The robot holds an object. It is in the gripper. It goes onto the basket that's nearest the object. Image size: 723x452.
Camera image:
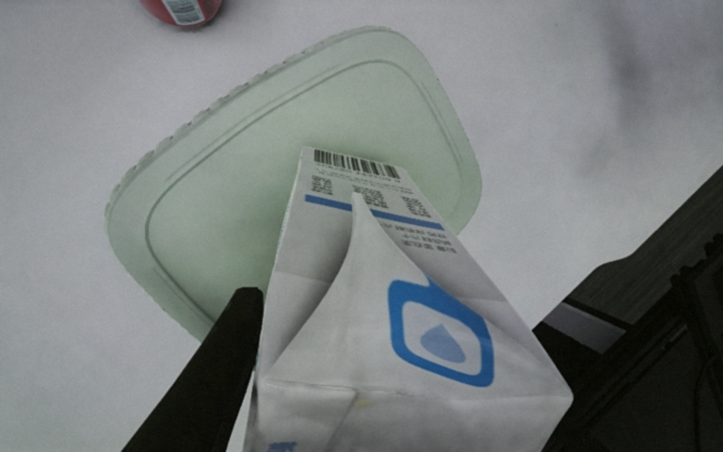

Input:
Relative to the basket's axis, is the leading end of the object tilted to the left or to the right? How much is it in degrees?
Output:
10.3° right
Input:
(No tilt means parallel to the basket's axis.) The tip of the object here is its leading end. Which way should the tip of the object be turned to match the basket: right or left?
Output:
Left
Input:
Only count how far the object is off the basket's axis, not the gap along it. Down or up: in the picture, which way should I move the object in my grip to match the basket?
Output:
up
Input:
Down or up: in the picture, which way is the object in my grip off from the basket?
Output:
down
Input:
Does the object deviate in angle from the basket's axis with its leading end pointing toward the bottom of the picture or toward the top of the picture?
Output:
Up
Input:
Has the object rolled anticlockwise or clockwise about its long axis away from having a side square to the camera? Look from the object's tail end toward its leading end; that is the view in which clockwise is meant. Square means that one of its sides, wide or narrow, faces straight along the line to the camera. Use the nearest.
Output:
Clockwise
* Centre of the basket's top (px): (323, 208)
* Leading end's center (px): (336, 221)
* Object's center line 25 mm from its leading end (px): (337, 248)
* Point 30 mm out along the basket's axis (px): (335, 217)
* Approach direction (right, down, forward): [-0.27, -0.17, 0.95]
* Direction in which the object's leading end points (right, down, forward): [-0.09, -0.45, 0.89]
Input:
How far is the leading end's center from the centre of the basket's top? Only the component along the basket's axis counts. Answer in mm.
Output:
Unclear from nearly end-on: probably 8 to 25 mm. A look from the side would settle it.
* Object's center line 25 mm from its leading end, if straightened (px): (349, 231)
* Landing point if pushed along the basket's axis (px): (330, 216)
